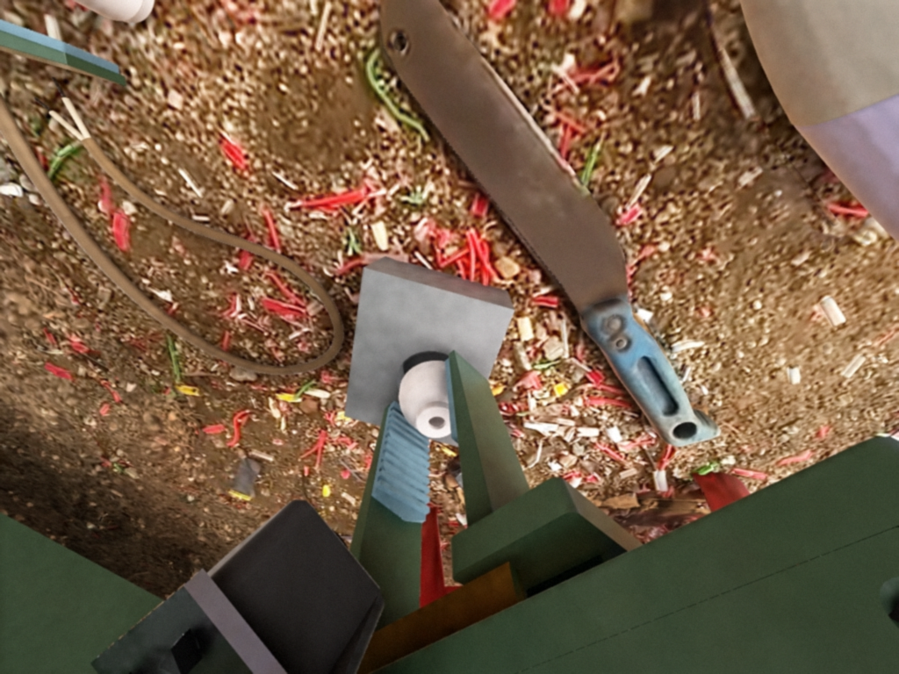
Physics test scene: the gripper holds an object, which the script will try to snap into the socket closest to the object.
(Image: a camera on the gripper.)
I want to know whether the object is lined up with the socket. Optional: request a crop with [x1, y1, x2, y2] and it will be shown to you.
[370, 280, 530, 440]
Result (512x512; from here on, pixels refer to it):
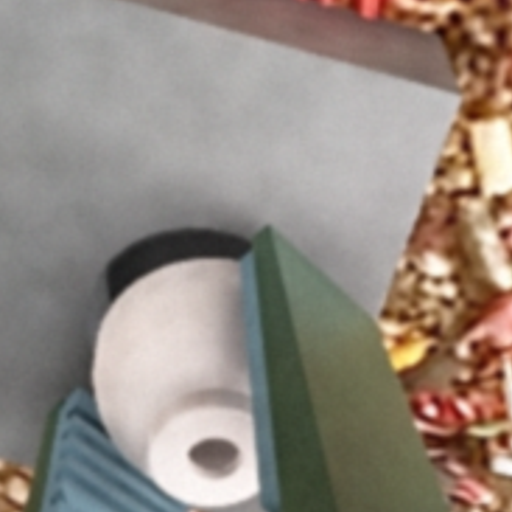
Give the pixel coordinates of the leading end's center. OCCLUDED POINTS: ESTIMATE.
(209, 352)
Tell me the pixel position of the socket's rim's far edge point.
(179, 421)
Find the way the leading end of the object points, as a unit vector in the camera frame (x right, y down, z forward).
[-0.07, -0.46, 0.89]
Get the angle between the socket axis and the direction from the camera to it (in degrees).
35°
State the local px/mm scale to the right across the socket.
6.2
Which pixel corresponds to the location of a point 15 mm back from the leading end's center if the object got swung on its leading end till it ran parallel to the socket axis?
(195, 414)
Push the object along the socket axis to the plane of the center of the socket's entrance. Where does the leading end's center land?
(213, 336)
